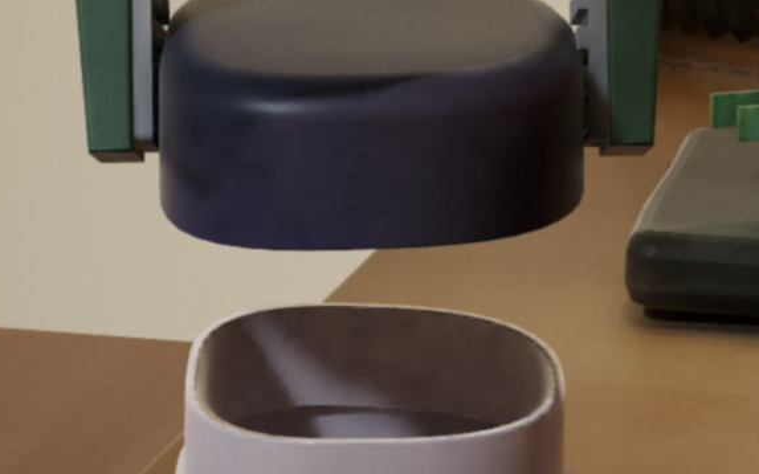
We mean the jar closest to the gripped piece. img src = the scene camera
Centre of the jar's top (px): (375, 368)
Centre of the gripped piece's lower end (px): (372, 180)
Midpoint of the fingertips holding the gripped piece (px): (371, 141)
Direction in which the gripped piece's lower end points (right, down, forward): [-0.01, 0.97, 0.26]

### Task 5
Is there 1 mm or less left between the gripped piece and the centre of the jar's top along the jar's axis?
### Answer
No
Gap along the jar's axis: 19.8 mm
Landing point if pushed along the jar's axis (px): (371, 357)
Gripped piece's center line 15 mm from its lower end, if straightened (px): (373, 43)

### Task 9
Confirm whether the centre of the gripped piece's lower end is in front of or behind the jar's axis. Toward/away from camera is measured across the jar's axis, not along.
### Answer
Behind

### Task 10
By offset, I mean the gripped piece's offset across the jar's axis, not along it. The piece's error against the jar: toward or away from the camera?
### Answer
Away

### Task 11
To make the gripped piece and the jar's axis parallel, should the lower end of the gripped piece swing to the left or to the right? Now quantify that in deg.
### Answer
Left, 0.4°

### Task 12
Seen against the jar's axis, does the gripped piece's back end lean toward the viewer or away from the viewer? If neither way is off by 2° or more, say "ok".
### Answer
ok

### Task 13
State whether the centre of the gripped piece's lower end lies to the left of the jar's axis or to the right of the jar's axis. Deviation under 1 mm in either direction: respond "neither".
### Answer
neither
